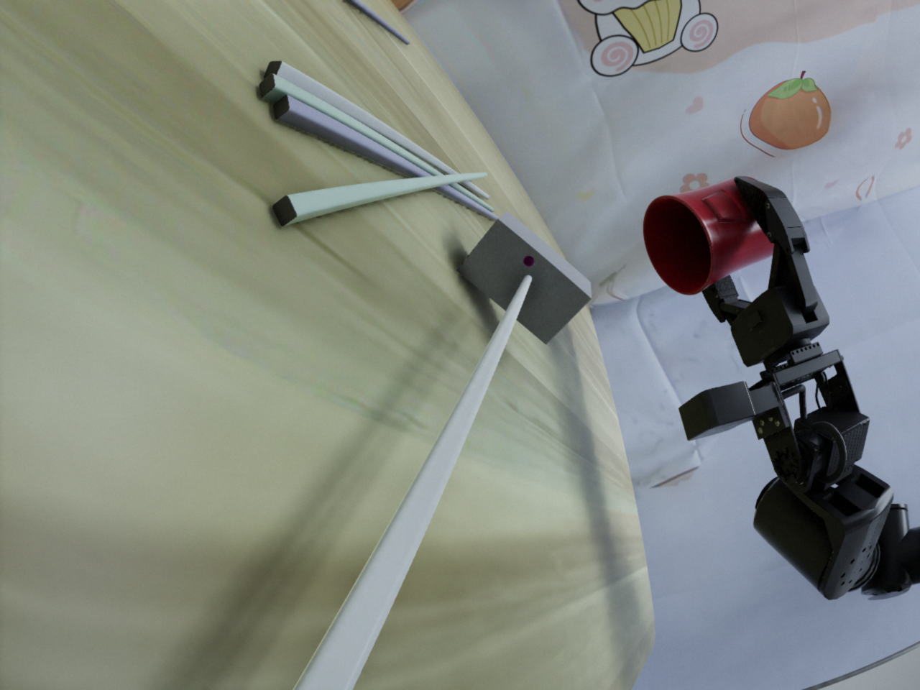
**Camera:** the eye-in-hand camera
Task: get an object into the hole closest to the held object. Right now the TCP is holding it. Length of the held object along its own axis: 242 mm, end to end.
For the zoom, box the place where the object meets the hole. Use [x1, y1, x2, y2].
[490, 230, 590, 330]
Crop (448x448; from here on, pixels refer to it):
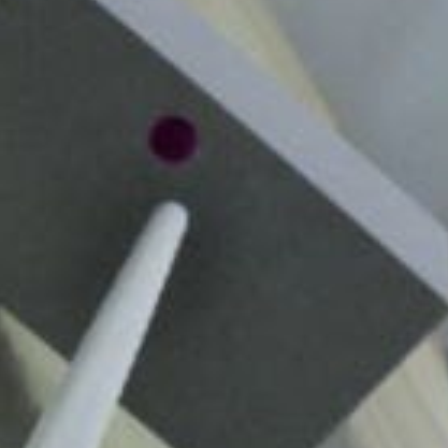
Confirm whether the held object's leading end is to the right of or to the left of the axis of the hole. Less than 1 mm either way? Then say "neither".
Right
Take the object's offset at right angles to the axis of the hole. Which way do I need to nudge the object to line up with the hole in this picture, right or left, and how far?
Left, 3 mm
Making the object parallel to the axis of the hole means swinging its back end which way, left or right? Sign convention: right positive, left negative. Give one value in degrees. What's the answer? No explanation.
1
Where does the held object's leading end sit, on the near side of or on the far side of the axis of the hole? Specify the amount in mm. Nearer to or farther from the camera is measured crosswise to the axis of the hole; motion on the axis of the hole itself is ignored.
7 mm to the far side
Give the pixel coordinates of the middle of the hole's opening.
(172, 139)
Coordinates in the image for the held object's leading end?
(171, 216)
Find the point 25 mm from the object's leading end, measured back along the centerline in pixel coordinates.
(140, 281)
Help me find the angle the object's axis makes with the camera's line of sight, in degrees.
17
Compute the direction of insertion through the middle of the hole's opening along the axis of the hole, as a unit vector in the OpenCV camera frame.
[0.25, -0.41, 0.87]
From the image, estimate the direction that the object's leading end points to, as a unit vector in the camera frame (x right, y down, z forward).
[0.27, -0.41, 0.87]
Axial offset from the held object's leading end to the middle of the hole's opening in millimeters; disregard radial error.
6 mm
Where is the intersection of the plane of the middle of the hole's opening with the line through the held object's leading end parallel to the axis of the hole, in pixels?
(176, 202)
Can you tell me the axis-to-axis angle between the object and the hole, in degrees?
1
